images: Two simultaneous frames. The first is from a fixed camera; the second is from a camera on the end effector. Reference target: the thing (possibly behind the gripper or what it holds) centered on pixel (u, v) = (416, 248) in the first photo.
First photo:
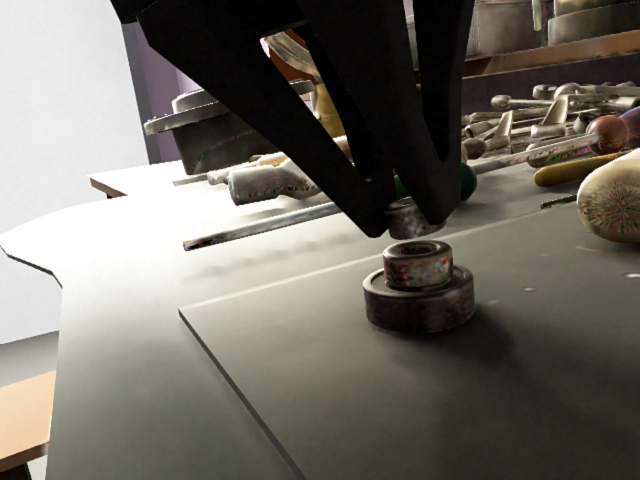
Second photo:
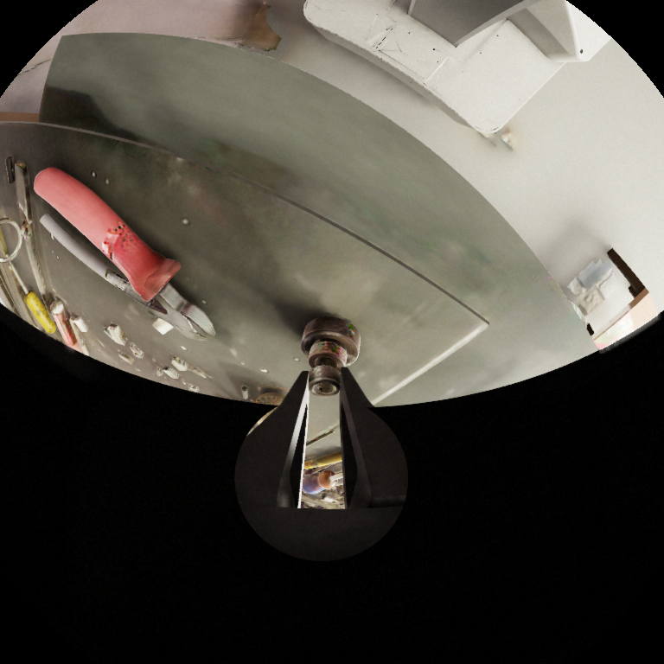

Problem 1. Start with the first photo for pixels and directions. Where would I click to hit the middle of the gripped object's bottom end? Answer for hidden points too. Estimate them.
(418, 231)

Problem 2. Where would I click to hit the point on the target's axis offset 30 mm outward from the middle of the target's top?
(407, 138)

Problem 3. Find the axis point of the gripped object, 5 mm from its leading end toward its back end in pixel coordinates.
(414, 214)

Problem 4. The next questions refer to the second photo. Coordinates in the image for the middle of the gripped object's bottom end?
(324, 374)

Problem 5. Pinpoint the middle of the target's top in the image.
(326, 365)

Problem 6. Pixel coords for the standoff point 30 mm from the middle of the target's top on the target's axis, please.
(314, 420)

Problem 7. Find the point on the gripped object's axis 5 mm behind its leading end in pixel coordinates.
(324, 382)

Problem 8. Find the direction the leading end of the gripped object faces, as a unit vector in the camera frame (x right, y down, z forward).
[0.00, -0.72, 0.70]

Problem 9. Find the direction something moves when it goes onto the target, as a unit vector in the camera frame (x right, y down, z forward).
[0.16, -0.73, 0.66]

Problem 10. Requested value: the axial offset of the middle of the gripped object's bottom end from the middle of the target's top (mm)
4.2

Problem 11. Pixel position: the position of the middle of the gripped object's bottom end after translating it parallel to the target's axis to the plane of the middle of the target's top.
(326, 367)

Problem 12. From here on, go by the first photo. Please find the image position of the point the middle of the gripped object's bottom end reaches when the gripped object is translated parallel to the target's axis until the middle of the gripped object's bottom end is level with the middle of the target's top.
(420, 246)

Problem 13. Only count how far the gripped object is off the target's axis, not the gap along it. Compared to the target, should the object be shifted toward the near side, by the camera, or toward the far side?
Toward the near side, 1.7 mm.

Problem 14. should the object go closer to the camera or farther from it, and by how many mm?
closer to the camera, 1.7 mm

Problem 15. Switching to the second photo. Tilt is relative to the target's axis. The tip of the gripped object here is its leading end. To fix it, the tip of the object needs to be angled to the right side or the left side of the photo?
It needs to be angled to the right side.
